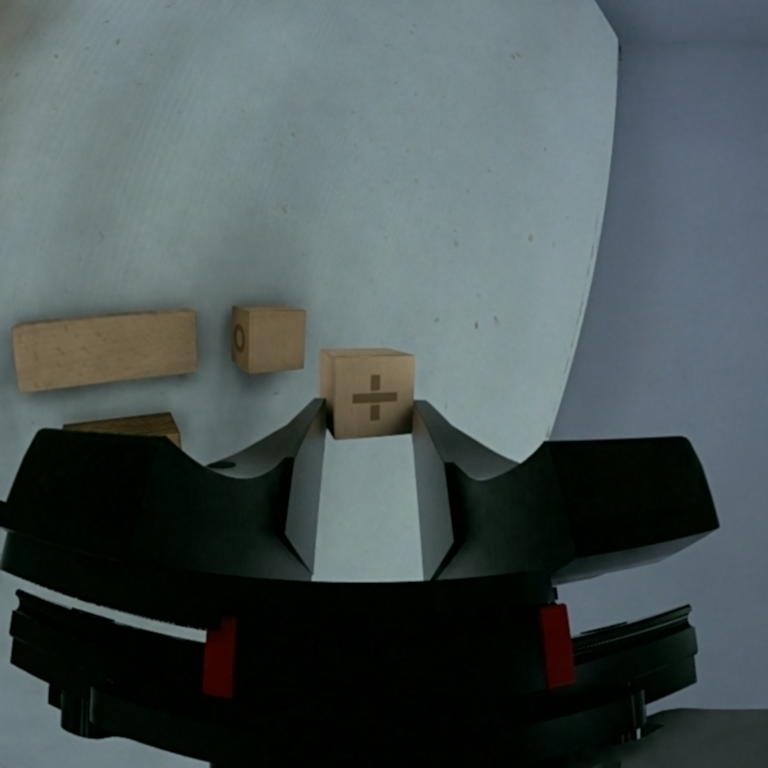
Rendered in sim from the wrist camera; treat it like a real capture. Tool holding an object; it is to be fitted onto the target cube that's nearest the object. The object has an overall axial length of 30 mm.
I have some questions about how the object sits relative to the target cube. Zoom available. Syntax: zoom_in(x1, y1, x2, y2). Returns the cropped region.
zoom_in(180, 200, 480, 500)
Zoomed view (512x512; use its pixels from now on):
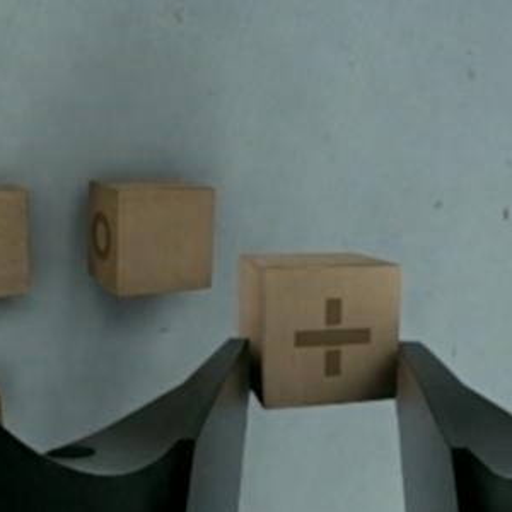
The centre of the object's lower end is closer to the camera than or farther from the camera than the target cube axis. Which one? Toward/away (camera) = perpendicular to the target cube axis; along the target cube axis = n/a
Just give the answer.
Farther
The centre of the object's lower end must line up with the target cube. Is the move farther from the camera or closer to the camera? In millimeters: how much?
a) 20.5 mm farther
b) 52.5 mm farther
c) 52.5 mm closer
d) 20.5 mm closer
d
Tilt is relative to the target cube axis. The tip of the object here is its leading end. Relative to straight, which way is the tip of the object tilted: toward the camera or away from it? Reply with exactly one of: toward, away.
away
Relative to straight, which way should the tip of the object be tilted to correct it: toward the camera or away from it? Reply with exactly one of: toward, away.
toward
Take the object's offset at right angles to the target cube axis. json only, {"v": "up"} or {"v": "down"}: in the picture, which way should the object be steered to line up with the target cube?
{"v": "up"}
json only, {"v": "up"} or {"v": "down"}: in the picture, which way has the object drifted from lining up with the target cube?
{"v": "down"}
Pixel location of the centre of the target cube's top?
[167, 241]
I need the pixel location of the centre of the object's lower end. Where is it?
[297, 312]
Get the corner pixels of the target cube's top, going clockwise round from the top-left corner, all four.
[118, 188], [217, 187], [213, 289], [116, 298]
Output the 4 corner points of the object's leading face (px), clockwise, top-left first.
[237, 253], [355, 252], [353, 367], [238, 374]
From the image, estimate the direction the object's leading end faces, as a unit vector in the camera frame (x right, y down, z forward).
[-0.32, -0.17, 0.93]
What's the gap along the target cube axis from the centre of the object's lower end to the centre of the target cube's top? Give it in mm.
41.6 mm
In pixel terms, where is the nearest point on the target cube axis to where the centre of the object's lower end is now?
[238, 272]
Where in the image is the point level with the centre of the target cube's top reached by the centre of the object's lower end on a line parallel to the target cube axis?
[219, 276]
